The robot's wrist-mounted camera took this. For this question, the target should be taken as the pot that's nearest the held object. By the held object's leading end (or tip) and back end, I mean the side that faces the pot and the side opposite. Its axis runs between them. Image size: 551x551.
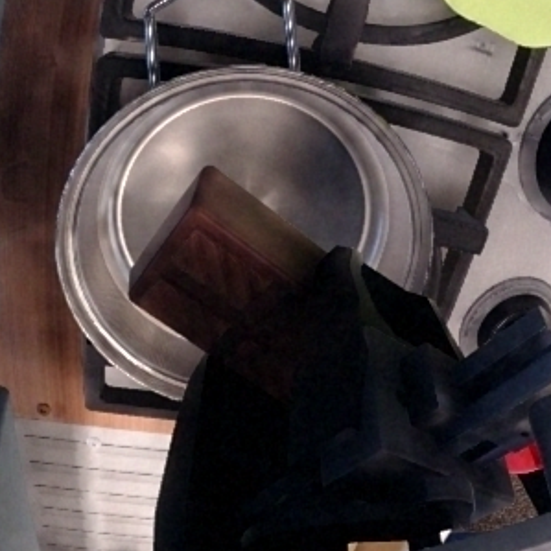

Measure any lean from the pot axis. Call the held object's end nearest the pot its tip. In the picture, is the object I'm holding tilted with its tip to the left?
No
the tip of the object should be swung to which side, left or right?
left
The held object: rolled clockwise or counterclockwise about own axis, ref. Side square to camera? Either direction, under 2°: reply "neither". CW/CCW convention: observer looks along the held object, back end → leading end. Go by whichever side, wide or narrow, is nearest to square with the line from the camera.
clockwise
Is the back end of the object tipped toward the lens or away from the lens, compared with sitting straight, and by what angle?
Away from the lens, 5.0°
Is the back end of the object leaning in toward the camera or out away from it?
away
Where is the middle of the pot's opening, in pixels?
(245, 263)
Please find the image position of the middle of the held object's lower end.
(297, 315)
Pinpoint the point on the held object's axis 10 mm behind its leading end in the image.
(290, 346)
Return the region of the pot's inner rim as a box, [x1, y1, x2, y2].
[58, 70, 428, 408]
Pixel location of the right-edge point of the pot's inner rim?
(429, 239)
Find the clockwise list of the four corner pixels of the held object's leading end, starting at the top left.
(208, 159), (464, 360), (362, 429), (128, 271)
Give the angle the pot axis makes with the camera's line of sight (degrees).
25.8
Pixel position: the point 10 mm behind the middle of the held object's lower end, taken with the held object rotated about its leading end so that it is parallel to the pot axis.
(303, 342)
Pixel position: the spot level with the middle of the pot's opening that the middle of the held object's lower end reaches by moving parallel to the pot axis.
(285, 260)
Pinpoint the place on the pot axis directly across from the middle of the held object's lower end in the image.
(249, 318)
